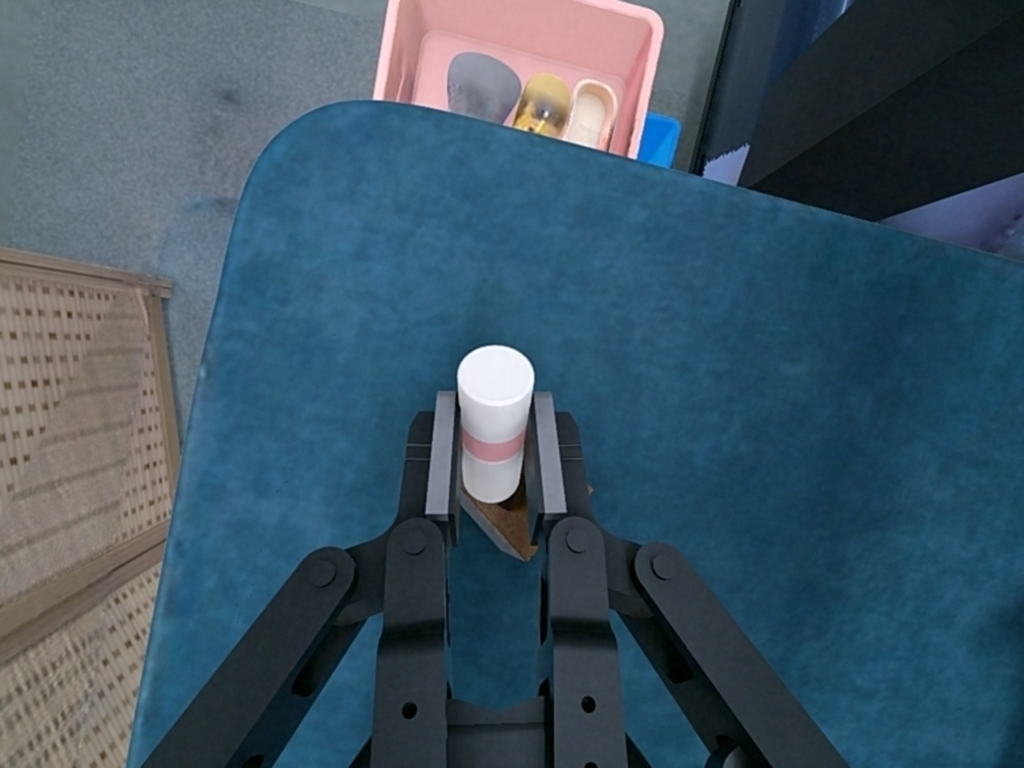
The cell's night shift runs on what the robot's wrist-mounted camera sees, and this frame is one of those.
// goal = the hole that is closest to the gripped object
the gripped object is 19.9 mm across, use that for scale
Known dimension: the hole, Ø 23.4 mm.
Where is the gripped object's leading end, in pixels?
[491, 477]

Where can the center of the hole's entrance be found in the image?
[517, 480]

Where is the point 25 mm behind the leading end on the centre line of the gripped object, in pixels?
[492, 441]

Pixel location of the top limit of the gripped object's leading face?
[491, 452]

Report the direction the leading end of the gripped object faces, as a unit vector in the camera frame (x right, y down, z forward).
[-0.06, 0.60, 0.80]

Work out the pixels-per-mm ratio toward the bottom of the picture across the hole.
2.7

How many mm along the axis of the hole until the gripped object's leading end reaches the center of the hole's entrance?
Hard to tell from nearly end-on: probably 1 to 20 mm. A look from the side would settle it.

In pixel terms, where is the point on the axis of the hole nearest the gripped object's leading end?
[523, 478]

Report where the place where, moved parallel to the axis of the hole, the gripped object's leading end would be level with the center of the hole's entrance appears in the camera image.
[487, 479]

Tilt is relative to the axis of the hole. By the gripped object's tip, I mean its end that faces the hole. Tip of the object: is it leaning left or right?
Right.

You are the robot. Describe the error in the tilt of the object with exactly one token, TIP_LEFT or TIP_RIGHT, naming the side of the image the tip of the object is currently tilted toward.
TIP_RIGHT

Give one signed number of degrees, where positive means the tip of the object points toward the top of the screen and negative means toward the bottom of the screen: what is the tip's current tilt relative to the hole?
-22

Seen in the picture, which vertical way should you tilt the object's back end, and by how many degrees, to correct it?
Down, 22°

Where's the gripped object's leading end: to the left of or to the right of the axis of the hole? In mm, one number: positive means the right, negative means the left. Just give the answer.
-12

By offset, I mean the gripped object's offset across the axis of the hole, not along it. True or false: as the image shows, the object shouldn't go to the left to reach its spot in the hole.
True
